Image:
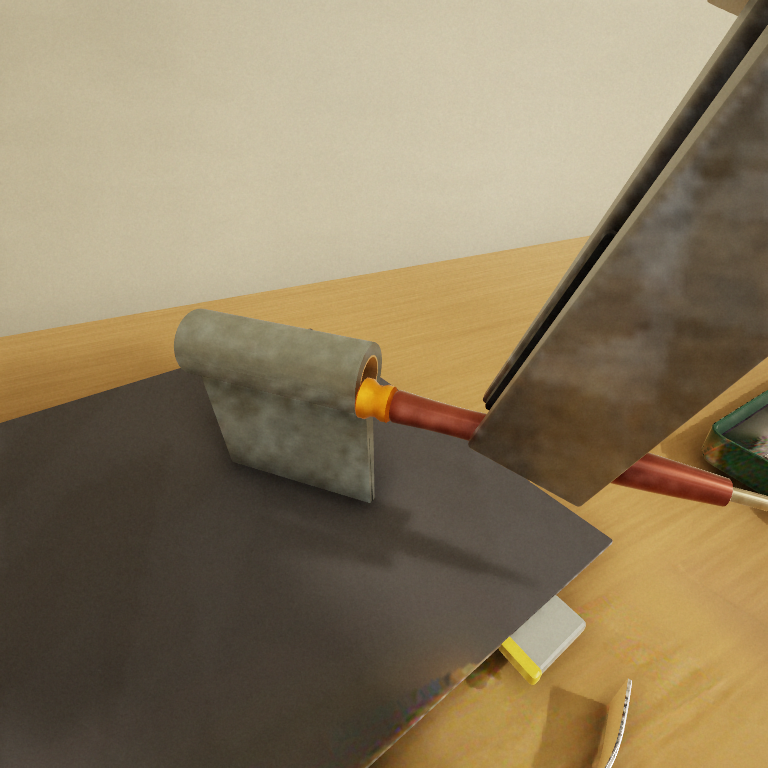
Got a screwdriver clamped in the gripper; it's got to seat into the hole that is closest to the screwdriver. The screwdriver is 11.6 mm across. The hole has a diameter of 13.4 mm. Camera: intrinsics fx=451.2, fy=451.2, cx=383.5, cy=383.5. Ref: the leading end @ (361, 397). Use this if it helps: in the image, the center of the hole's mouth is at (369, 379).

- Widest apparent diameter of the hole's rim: 45 px
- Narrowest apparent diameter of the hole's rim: 14 px
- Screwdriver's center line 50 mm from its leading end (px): (544, 444)
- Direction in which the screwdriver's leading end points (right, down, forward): [-0.93, -0.23, 0.27]
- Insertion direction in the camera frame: [-0.94, -0.21, 0.28]
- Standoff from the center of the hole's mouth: 1.4 mm
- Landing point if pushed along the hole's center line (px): (357, 396)
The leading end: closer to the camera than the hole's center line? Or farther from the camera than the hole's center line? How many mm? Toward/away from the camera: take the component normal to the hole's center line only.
Closer, 7.3 mm
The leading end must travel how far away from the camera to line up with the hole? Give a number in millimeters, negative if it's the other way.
7.3
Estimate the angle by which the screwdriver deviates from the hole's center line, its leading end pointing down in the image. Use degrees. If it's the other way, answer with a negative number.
-2
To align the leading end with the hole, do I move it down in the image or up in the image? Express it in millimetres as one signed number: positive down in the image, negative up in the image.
-5.6
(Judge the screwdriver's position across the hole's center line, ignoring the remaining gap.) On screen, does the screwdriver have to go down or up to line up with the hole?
Up
